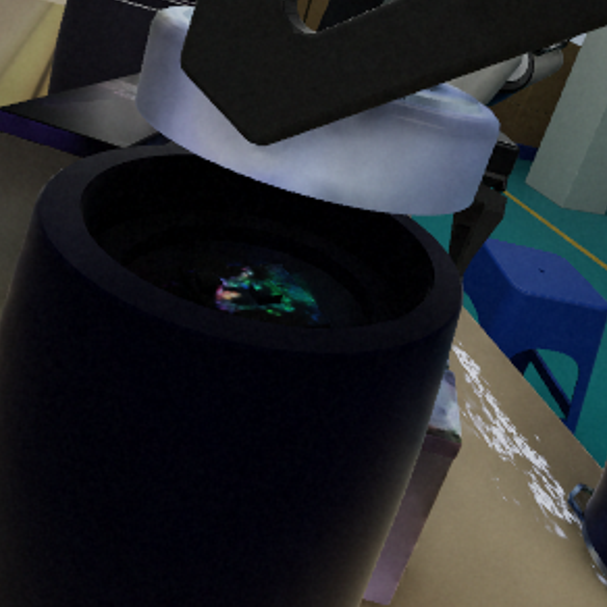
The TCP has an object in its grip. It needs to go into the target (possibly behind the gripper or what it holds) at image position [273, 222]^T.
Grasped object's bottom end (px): x=315, y=139
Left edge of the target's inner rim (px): x=98, y=175
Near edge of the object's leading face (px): x=302, y=194
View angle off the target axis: 65.6°
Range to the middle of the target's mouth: 10.6 cm
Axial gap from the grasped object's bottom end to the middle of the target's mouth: 17 mm
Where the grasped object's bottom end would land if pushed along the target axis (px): x=290, y=222
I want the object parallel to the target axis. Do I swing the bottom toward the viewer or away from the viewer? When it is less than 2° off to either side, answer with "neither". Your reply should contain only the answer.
neither
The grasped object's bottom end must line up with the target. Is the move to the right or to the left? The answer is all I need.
Left
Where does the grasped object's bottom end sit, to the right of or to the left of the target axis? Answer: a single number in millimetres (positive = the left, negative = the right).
-3
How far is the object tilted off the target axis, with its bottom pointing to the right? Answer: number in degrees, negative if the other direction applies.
-0.3
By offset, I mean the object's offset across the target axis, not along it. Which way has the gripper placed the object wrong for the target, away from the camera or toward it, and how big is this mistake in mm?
Away from the camera, 2 mm.
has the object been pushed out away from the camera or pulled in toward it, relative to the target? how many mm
pushed out away from the camera, 2 mm
